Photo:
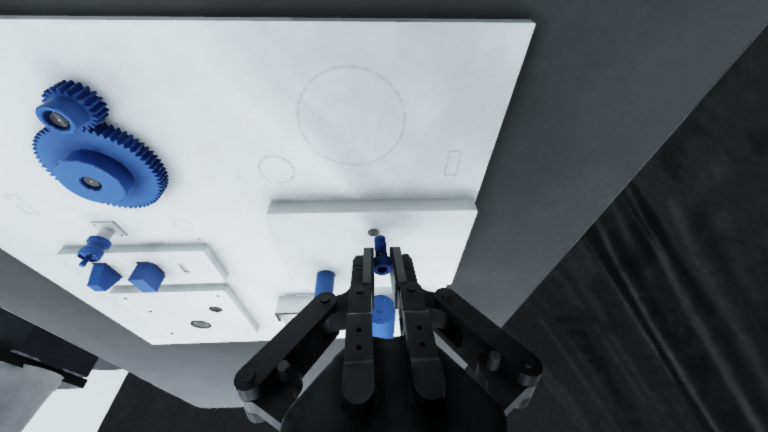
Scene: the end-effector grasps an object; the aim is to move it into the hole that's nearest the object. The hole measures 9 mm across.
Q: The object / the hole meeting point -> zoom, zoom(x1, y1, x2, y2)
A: zoom(330, 210, 430, 310)
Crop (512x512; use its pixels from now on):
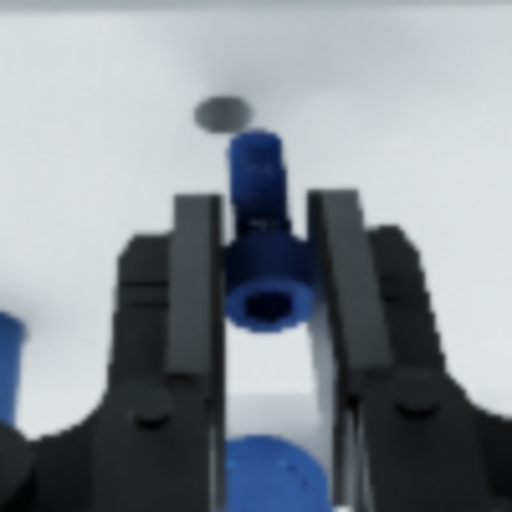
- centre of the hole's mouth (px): (223, 116)
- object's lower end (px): (254, 145)
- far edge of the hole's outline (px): (224, 135)
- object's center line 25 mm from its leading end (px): (268, 287)
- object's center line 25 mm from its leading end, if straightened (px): (260, 293)
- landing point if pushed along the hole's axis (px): (253, 105)
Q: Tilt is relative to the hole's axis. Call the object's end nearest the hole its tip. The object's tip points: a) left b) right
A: a
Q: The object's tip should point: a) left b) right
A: b
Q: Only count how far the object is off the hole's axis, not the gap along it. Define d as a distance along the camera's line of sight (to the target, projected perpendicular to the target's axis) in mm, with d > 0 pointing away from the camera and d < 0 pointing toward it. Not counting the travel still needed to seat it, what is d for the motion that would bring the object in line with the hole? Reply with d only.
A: 2.3
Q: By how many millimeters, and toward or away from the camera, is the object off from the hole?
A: 2.3 mm toward the camera.
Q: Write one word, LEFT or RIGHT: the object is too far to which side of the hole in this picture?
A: RIGHT
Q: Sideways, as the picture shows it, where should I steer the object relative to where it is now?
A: Further left
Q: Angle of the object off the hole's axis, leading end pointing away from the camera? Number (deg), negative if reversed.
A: 3
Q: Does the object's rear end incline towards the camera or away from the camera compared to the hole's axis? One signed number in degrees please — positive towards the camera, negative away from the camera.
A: 3
